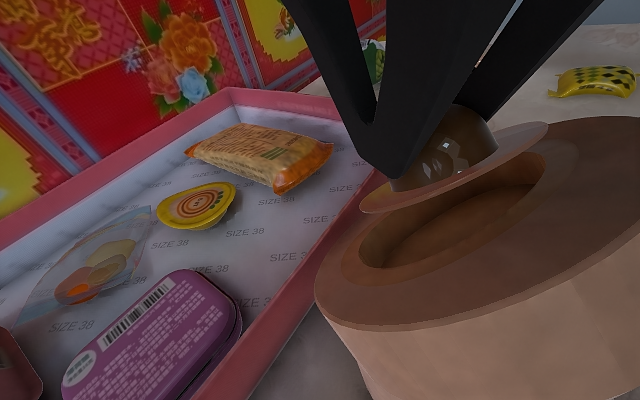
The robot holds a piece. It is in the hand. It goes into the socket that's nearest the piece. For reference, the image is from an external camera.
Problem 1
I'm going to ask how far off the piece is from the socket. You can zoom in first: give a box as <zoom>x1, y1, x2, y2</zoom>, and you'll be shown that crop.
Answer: <zoom>270, 30, 640, 400</zoom>
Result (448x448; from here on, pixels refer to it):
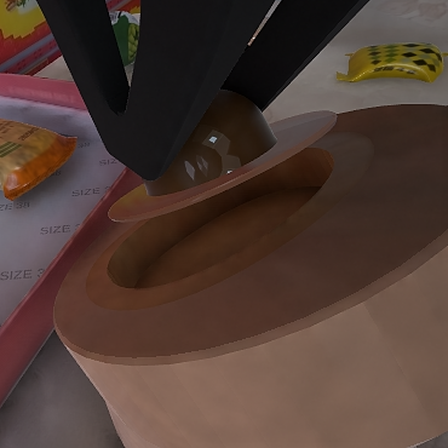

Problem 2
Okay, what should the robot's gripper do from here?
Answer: Tilt the piece's rear end 6.1 deg to the left and 3.3 deg nearer to the camera, pivoting on its leading end. Shift the piece 5.7 mm to the left and 3.0 mm nearer to the camera. Then slide it straight in.

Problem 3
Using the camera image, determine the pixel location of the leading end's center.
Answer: (210, 168)

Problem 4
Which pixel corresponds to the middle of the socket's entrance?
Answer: (204, 213)

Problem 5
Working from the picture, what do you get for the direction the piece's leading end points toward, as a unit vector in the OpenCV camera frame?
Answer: [0.46, 0.88, 0.11]

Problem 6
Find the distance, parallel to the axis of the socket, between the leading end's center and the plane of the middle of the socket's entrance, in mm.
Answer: 7.6 mm

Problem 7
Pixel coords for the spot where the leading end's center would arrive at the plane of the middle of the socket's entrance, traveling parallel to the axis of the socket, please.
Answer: (226, 196)

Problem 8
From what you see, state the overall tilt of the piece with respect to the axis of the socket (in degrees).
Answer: 6.9
